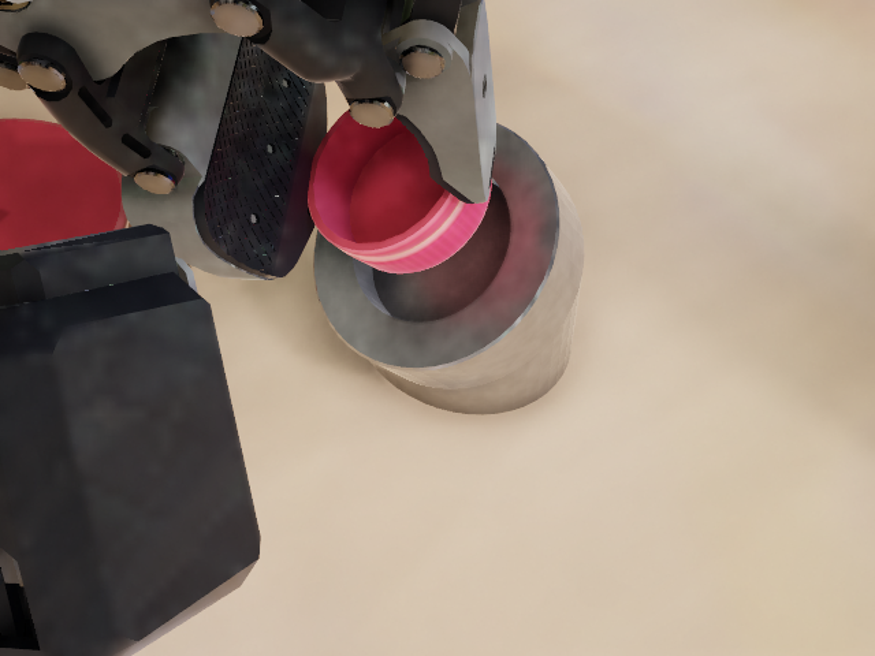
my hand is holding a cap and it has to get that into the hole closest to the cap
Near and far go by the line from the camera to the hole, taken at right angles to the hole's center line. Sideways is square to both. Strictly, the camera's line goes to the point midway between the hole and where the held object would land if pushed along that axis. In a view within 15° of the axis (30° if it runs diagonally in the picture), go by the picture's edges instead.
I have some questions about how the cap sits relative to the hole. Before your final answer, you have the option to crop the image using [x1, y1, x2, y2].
[280, 50, 620, 390]
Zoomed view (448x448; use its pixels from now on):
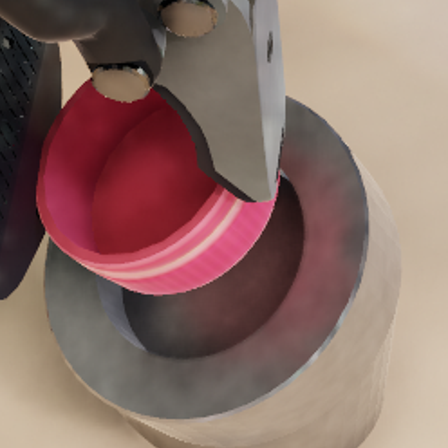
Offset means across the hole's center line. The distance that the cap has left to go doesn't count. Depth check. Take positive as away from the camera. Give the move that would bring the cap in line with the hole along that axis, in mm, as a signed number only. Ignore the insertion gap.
-5.1
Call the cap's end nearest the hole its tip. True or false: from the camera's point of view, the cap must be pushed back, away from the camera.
False
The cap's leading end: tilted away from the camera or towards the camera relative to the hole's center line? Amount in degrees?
5° towards
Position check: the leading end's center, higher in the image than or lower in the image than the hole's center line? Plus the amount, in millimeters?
5.8 mm higher
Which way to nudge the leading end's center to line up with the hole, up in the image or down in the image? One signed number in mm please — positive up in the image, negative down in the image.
-5.8
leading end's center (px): (184, 196)
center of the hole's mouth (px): (196, 248)
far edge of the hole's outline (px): (126, 187)
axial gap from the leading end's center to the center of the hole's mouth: 6.4 mm
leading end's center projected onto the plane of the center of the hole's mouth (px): (199, 209)
